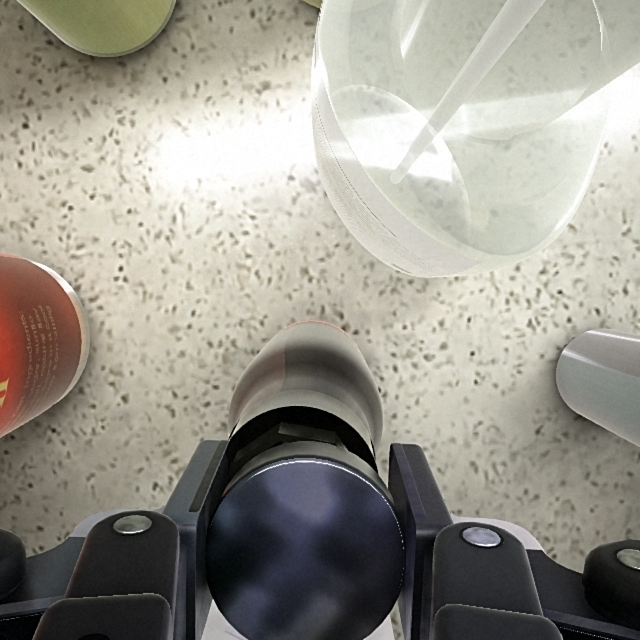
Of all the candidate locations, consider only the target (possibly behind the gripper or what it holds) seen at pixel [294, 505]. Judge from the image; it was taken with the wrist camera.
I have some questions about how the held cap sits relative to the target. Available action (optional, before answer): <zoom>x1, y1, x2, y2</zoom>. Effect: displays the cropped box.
<zoom>120, 300, 460, 640</zoom>
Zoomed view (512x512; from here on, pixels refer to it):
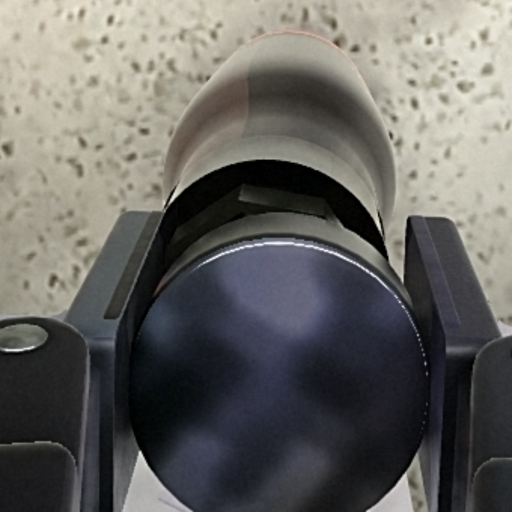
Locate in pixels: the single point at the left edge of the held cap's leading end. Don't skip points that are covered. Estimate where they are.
(144, 334)
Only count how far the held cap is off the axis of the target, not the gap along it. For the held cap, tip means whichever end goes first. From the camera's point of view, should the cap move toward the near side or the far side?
Toward the near side.
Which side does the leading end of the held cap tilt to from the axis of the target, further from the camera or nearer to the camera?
further
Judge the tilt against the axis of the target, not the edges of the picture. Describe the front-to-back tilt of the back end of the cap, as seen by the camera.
Leaning toward the camera
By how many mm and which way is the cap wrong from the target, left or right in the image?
2.7 mm right
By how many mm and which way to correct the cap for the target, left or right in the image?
2.7 mm left
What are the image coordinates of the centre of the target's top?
(262, 309)
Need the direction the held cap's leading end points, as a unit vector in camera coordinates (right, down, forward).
[0.01, -0.02, 1.00]
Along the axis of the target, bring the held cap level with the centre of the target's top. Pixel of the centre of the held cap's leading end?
(282, 338)
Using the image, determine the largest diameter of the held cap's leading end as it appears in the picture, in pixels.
276 px
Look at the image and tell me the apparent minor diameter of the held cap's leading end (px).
272 px
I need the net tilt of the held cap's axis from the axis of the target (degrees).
3°
